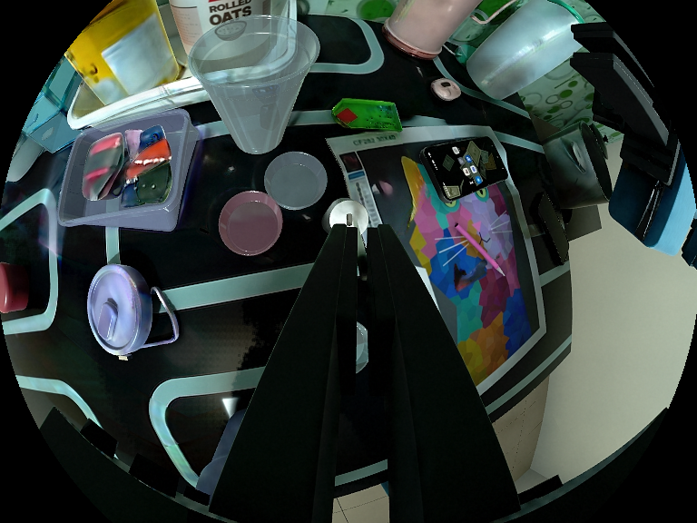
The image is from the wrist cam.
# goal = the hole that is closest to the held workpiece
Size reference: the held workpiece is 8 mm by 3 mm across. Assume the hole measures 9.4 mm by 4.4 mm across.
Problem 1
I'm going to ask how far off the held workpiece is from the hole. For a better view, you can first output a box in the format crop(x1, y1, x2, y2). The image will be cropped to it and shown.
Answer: crop(300, 170, 400, 270)
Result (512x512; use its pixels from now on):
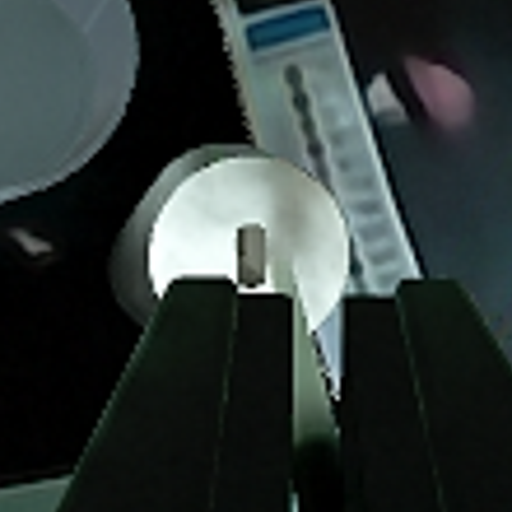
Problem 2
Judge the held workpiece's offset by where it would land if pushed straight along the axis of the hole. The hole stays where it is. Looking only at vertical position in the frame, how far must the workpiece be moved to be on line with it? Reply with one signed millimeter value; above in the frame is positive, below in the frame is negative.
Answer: +3.3 mm
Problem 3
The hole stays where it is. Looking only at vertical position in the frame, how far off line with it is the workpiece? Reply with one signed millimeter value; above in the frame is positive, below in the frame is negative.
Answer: -3.3 mm
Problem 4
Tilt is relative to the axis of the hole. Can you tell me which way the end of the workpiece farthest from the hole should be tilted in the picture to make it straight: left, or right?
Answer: Right
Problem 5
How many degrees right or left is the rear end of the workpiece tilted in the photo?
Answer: 6.8° left.
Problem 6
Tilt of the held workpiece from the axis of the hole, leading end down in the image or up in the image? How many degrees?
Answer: 3.1 degrees down
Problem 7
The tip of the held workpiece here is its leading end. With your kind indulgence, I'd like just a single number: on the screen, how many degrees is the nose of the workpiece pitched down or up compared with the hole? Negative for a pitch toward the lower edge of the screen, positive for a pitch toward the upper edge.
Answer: -3.1°
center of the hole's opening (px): x=250, y=256
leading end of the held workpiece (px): x=284, y=286
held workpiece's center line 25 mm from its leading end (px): x=288, y=309
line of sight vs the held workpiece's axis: 6.4 degrees
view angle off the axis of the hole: 10.3 degrees
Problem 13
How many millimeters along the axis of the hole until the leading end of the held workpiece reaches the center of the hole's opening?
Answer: Unclear when looking along the axis: roughly 5 to 24 mm. A look from the side would help.
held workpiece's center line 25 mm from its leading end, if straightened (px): x=312, y=320
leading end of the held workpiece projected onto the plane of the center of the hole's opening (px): x=277, y=278
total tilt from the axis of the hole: 7.5 degrees
